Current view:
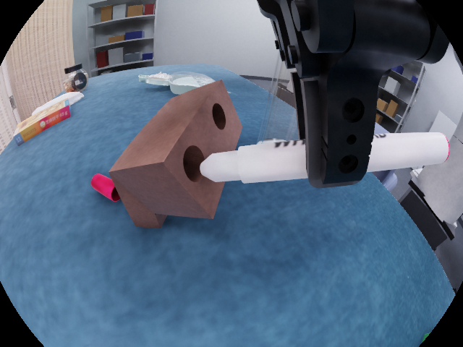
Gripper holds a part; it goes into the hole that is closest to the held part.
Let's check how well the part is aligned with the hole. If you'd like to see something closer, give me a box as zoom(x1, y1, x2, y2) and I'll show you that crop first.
zoom(120, 80, 300, 260)
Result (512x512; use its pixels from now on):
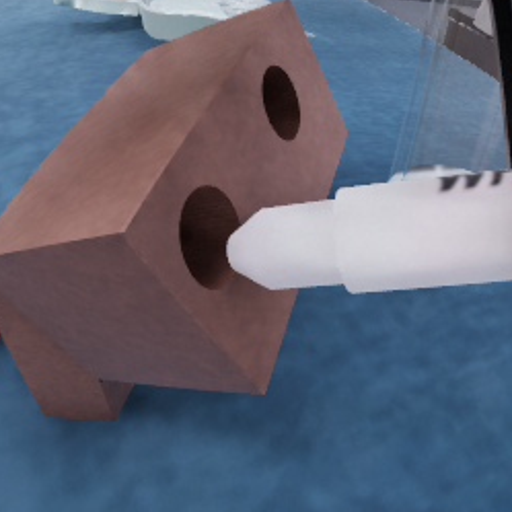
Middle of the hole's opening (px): (213, 237)
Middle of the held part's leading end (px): (235, 252)
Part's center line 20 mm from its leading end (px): (353, 239)
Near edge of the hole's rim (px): (179, 240)
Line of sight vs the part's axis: 63°
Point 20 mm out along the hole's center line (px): (325, 224)
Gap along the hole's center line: 2.1 mm
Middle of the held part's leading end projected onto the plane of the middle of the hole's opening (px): (225, 253)

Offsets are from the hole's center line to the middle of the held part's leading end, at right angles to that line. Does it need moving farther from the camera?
No.

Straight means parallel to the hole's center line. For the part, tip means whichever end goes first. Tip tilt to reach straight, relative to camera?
8° away from the camera.

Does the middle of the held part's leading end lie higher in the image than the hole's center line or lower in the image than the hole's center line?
Lower

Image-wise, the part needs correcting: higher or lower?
Higher
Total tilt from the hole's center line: 8°
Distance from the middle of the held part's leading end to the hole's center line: 4.0 mm
